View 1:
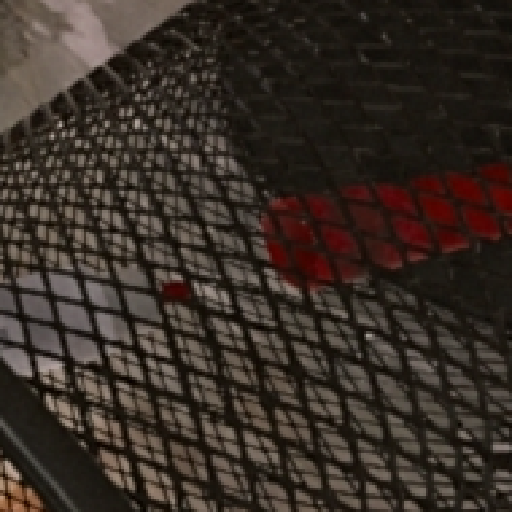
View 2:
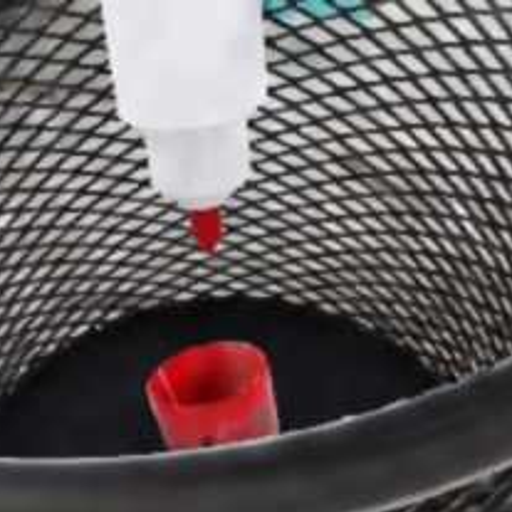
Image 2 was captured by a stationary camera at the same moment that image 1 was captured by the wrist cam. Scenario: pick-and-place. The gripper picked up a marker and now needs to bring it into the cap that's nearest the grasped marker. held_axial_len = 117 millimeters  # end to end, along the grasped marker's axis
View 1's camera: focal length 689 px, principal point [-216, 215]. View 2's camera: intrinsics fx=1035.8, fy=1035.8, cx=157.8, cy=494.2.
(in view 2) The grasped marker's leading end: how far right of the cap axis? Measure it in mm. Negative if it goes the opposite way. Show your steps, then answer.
Leading end at [209, 252], cap at [206, 373]
Gap along the axis ≈ 15.8 mm
Pushed straight in, it lands at [241, 381]
Its miss has a component of 32.3 px right
Scale that way ≈ 8.98 px/mm
Offset = 32.3 / 8.98 = 3.6 mm
Answer: 3.6
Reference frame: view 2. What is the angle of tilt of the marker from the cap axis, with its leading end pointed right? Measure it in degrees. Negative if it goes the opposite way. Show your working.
Leading end at [209, 252]
10 mm back along its center line: [198, 156]
If it were straight, that would be at [185, 157]
The difference has a component of 12.5 px right
At about 10.54 px/mm, that's 12.5 / 10.54 = 1.2 mm
Its tail end leans asin(1.2 / 10) = 7° that way, so its leading end points left
Answer: -7
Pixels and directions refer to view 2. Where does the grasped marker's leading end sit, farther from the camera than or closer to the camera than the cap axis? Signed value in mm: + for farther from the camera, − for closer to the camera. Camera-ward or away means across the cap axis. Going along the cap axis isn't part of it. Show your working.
View 2: leading end at [209, 252], cap at [206, 373]
View 1: leading end at [194, 287], cap at [288, 246]
Let g be the gap along the axis, d the offset away from view 2's camera, and s the offset to the right in view 2
s ≈ 3.6 mm
In view 2 it looks 11.7 mm out along the axis: 0.86 g + 0.5 d - 0.01 s = 11.7
In view 1 it looks 2.7 mm across the axis (down is positive): -0.97 d - 0.25 s = 2.7
Solving: g = 15.8 mm, d = -3.7 mm
Answer: -3.7
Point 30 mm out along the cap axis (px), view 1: [81, 292]
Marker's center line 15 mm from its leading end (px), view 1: [92, 309]
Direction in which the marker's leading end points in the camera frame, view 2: [0.14, 0.77, 0.62]
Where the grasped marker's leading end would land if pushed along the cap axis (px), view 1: [311, 261]
